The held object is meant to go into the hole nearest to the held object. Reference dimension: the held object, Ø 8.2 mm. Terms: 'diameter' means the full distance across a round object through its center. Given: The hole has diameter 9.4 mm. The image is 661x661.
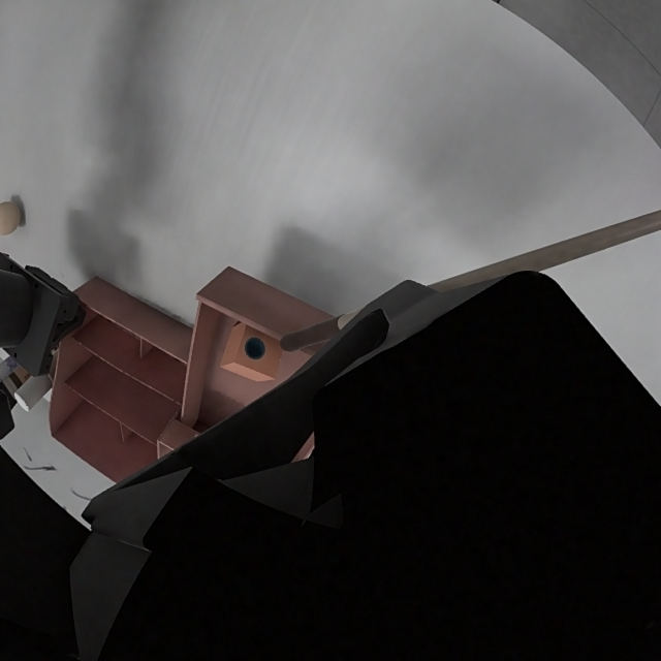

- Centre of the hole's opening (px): [255, 348]
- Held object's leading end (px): [286, 343]
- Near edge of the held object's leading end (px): [279, 346]
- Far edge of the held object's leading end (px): [293, 341]
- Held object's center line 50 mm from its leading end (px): [354, 321]
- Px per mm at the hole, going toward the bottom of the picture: 2.0
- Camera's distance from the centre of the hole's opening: 16.7 cm
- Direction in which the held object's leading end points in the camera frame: [-0.53, 0.17, 0.83]
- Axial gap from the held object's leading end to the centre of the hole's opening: 27 mm
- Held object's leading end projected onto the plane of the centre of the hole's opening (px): [261, 351]
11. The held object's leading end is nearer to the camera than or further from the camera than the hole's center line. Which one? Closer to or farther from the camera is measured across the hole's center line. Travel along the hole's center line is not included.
Further
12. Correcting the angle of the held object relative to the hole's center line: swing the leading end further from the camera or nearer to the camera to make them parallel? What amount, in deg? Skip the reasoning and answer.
Nearer, 5°
